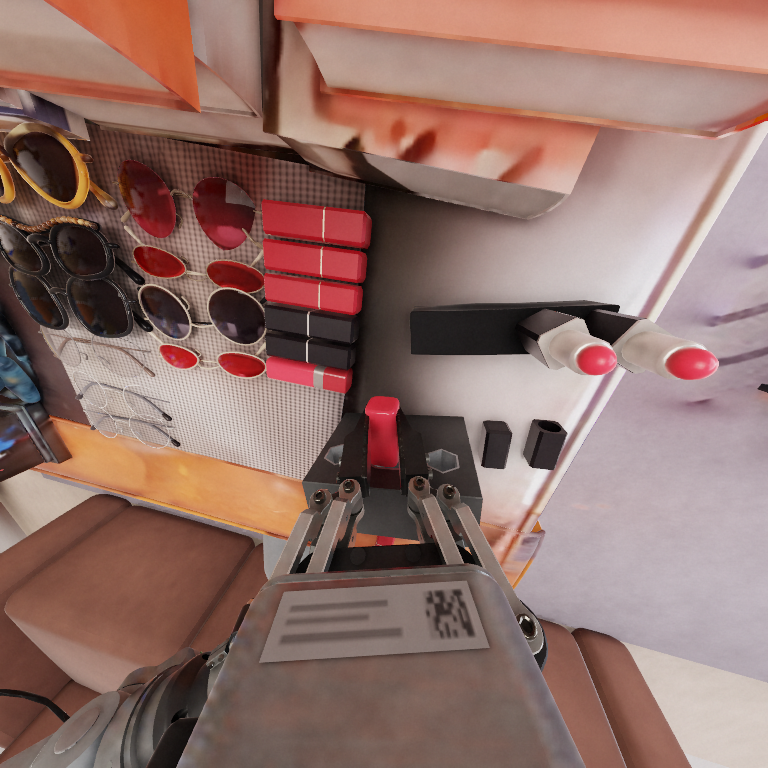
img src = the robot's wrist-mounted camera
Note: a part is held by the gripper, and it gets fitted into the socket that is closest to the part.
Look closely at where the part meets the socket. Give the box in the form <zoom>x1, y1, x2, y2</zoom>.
<zoom>320, 380, 430, 490</zoom>
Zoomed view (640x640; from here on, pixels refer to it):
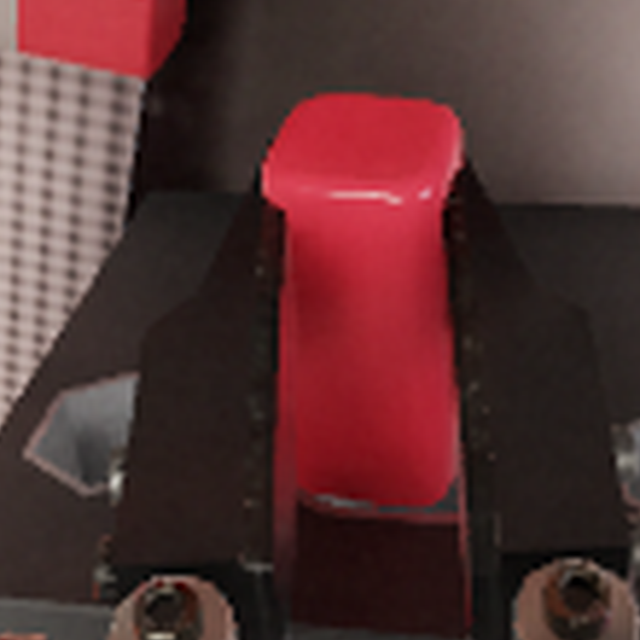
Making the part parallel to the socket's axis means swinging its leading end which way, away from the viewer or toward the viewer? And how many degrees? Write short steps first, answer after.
If it were straight, the part would be seen about 51° from end-on
It's seen about 46° from end-on
Its rear end leans 51 - 46 = 5° toward the viewer, so its leading end points away from the viewer
So: 5° toward
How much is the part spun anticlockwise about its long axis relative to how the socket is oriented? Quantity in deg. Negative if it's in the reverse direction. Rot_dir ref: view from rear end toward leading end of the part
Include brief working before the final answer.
Across its leading end, its midline runs from [303, 430] to [460, 452]
Matched to the socket, that would run from [302, 434] to [460, 448]
So it's rolled about 4° clockwise
So: -4
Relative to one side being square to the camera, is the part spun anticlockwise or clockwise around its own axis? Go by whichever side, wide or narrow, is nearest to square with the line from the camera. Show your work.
Across its leading end, its midline runs from [303, 430] to [460, 452]
Square to the camera, that would run from [300, 446] to [461, 436]
So it's rolled about 16° clockwise
So: Clockwise
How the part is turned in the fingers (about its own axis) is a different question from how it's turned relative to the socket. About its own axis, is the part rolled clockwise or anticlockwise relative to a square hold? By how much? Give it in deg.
15° clockwise
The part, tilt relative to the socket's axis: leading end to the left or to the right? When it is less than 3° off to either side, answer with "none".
none
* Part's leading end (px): [380, 441]
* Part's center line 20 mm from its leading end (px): [373, 317]
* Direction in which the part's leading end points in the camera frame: [0.05, 0.89, 0.46]
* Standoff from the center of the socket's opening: 1.1 mm
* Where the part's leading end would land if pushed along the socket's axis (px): [381, 448]
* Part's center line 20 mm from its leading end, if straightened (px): [370, 310]
